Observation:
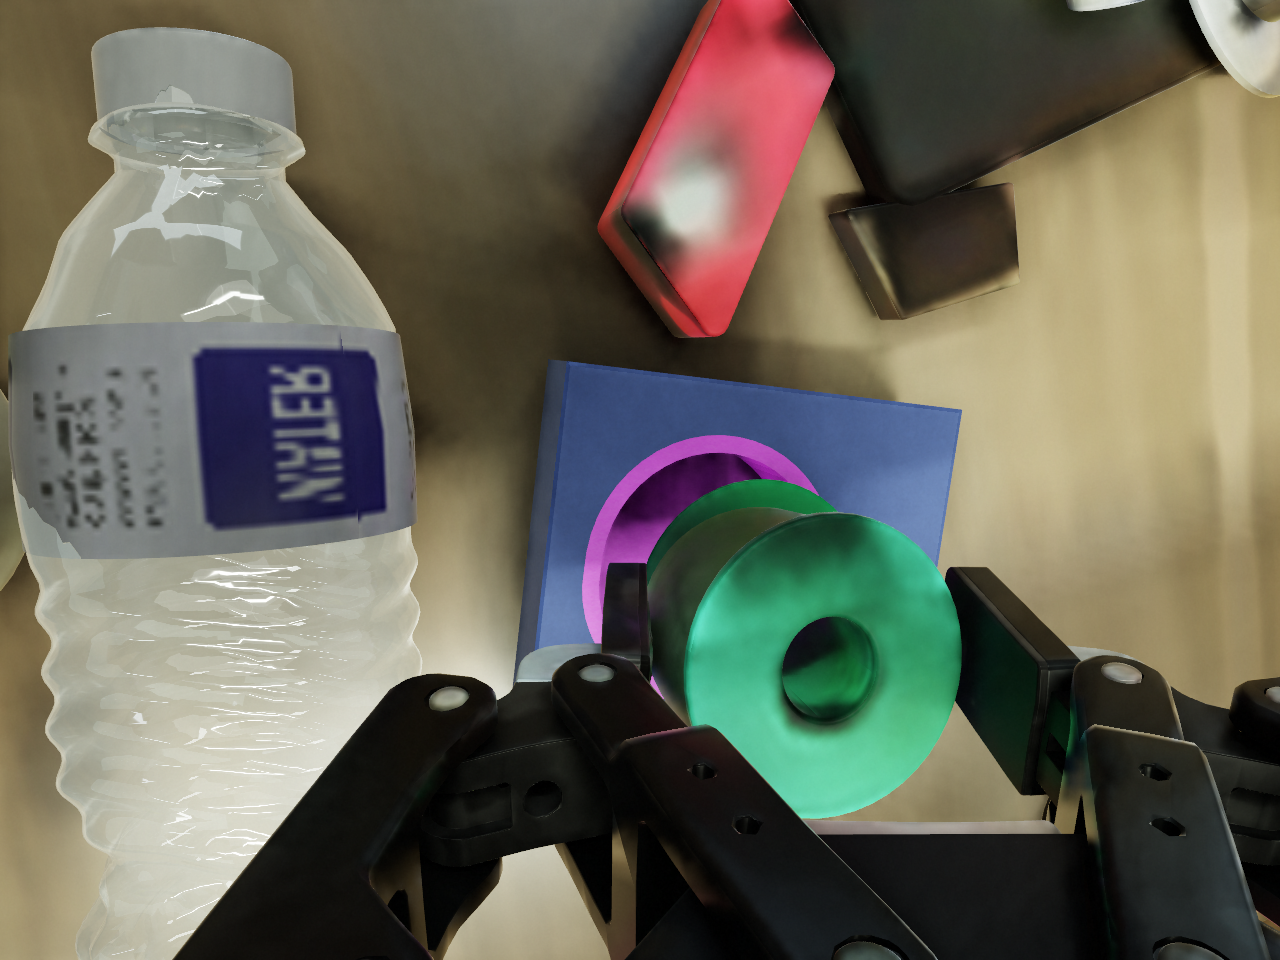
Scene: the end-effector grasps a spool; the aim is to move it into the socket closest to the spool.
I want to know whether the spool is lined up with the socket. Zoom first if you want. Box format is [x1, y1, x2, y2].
[520, 330, 960, 770]
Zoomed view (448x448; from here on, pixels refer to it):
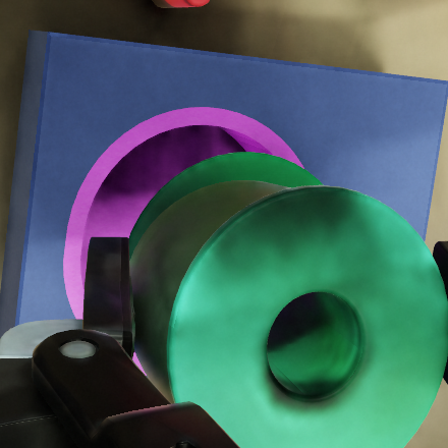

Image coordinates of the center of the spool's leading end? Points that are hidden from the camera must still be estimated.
[239, 279]

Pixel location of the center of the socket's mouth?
[195, 246]

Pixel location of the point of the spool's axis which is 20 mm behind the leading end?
[278, 310]

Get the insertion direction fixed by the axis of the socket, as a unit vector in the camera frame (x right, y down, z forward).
[-0.22, -0.14, 0.97]

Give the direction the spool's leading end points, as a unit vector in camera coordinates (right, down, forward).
[-0.23, -0.14, 0.96]

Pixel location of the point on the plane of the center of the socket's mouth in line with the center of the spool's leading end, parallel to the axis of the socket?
[209, 256]

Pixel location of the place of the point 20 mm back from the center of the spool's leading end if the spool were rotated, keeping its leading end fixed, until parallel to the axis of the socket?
[278, 310]

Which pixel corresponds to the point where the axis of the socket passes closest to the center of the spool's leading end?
[224, 268]

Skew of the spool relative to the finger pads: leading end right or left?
Left

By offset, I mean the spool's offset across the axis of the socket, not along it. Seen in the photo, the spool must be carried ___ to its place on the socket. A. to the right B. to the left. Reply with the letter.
B

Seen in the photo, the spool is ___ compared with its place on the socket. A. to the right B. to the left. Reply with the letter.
A

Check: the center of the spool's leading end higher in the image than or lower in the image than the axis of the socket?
Lower

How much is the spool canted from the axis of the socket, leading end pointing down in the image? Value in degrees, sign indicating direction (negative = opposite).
-0.2

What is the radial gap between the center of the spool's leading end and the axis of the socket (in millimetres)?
3.9
